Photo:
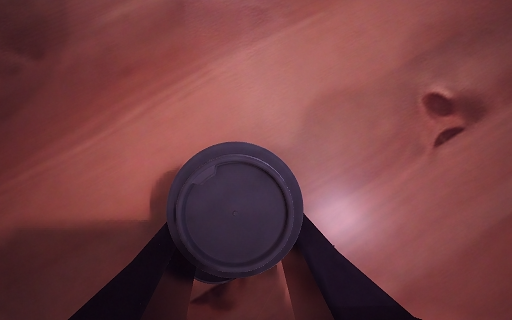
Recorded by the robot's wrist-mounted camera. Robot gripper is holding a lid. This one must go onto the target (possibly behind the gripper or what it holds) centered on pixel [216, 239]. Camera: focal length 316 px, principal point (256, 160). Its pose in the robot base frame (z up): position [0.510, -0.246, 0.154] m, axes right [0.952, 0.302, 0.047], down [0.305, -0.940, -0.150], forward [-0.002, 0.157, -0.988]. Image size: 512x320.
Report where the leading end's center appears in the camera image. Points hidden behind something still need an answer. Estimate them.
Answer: (235, 208)
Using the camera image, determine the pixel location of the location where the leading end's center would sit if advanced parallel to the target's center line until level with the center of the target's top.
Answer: (237, 208)
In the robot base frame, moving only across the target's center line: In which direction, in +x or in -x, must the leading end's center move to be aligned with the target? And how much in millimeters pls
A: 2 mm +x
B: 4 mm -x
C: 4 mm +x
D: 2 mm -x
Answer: B
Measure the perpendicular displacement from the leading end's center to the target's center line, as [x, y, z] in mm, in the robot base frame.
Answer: [-3.8, -12.6, 0.0]
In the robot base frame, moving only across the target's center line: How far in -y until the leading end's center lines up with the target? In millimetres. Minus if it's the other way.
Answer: +13
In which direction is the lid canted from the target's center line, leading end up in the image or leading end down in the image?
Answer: up
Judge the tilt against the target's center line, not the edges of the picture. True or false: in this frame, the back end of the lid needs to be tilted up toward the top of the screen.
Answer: True
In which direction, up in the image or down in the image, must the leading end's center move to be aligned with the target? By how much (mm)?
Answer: down, 11 mm
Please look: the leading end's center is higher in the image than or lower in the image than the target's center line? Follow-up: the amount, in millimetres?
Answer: higher, 11 mm
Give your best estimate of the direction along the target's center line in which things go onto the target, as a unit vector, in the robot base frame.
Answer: [0.00, 0.00, -1.00]
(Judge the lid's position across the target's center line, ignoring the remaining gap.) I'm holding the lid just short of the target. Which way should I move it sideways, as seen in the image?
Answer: Left.
